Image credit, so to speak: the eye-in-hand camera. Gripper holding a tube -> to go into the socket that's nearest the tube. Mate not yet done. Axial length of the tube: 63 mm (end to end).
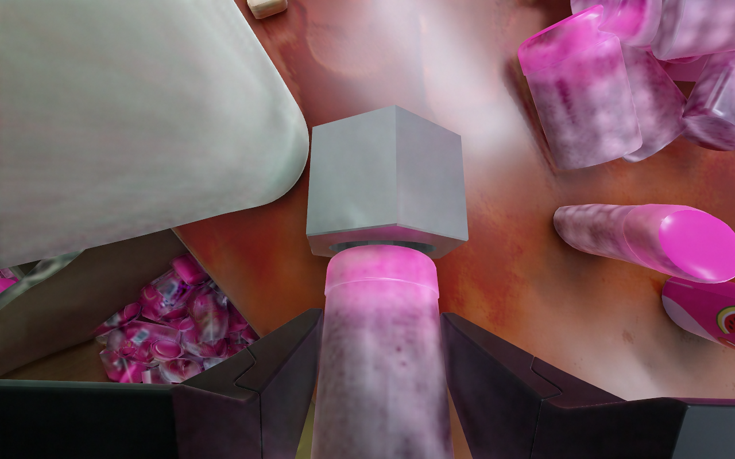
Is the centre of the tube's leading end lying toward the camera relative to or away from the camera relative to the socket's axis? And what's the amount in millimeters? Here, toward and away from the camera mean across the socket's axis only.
Toward, 7.1 mm
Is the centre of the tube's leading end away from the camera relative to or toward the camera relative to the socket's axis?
Toward
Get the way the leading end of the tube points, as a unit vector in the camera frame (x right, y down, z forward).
[0.02, -0.80, 0.59]
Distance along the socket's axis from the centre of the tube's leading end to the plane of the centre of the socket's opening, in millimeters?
4.9 mm
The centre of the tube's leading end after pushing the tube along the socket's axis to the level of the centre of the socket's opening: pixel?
[381, 244]
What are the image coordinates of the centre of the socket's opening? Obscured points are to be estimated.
[382, 248]
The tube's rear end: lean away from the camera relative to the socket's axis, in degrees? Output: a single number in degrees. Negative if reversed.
-20.7
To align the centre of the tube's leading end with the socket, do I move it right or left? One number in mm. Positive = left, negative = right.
-0.4
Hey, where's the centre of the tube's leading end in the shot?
[381, 257]
